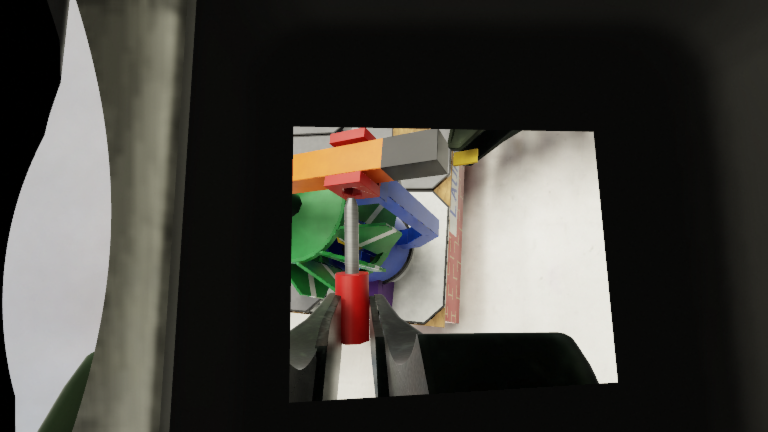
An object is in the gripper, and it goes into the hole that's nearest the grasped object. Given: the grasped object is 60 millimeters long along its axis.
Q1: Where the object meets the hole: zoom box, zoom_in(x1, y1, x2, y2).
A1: zoom_in(320, 150, 430, 260)
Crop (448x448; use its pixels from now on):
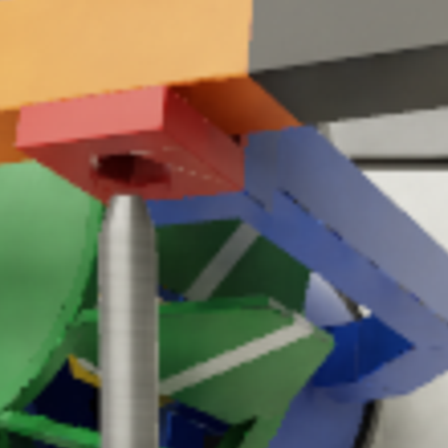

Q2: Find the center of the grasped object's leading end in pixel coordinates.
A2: (126, 195)

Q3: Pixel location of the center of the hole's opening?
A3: (130, 170)

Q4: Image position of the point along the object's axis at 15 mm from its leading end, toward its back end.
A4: (128, 338)

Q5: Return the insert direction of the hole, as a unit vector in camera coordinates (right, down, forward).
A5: [0.07, -0.95, 0.30]

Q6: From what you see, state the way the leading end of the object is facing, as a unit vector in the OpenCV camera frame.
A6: [-0.01, -1.00, 0.03]

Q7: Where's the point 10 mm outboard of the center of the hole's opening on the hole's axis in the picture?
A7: (121, 258)

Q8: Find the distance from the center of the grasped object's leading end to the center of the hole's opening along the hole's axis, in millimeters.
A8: 3.9 mm

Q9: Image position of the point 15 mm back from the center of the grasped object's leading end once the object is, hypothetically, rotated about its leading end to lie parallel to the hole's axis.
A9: (112, 332)

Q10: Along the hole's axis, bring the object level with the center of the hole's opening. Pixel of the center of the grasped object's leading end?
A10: (130, 160)

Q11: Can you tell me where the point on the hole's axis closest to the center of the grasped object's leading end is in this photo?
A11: (126, 204)

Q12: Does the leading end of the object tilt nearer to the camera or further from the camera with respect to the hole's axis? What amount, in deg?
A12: Nearer, 15°

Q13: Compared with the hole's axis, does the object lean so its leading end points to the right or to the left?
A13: Left
